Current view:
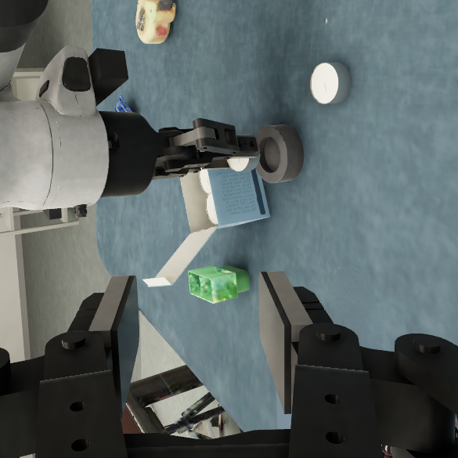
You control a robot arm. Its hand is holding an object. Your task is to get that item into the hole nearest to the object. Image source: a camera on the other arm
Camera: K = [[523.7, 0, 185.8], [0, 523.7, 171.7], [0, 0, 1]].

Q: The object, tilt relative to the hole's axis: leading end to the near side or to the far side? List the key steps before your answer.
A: Leading end at (248, 152)
10 mm back along its center line: (240, 153)
If it were straight, that would be at (240, 153)
The difference has a component of 0.7 px to the near side
At about 0.53 px/mm, that's 0.7 / 0.53 = 1.3 mm
Its rear end leans asin(1.3 / 10) = 7° that way, so its leading end points to the far side
Final answer: Far side
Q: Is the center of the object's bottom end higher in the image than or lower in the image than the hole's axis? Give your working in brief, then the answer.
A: Leading end at (248, 152), hole at (268, 154)
Gap along the axis ≈ 27.7 mm
Pushed straight in, it lands at (269, 150)
Its miss has a component of 4.4 px toward the top of the picture
Scale that way ≈ 0.93 px/mm
Offset = 4.4 / 0.93 = 4.7 mm
Final answer: Higher
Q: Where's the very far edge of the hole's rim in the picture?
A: (258, 155)
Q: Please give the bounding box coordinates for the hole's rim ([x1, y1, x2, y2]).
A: [258, 136, 280, 173]
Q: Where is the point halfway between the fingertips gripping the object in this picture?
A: (238, 152)
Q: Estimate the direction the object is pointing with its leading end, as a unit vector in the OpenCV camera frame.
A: [0.81, -0.07, 0.58]
